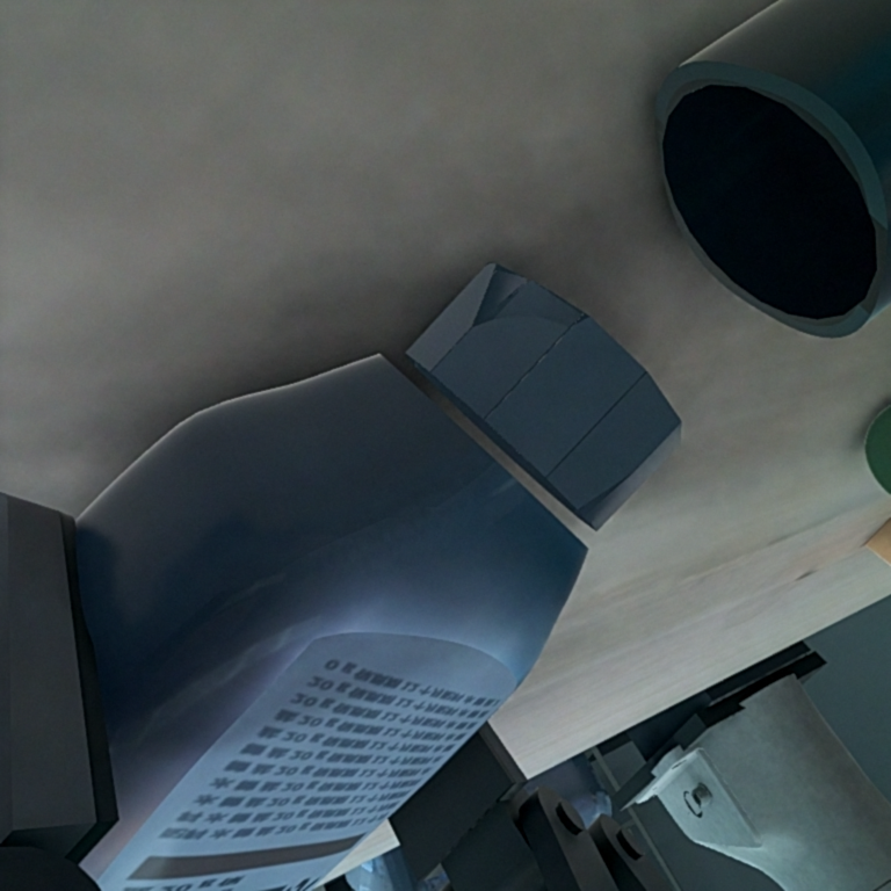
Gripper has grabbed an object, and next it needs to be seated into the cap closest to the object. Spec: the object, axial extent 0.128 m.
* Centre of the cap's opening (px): (754, 213)
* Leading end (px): (577, 356)
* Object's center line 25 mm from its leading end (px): (453, 489)
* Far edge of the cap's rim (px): (705, 252)
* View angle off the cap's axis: 61 deg
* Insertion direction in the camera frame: [0.78, -0.62, -0.11]
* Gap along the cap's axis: 28.9 mm
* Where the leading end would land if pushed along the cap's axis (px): (755, 216)

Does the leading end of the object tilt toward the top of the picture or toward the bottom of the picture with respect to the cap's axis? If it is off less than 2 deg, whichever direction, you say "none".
Up

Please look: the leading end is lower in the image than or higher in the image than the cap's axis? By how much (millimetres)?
0.4 mm lower

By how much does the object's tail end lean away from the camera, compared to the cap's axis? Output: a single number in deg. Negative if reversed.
-4

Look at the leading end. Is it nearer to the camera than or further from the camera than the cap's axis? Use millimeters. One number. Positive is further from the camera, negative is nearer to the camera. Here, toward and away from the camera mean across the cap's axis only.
0.3

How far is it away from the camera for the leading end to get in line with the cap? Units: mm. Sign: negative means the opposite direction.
-0.3
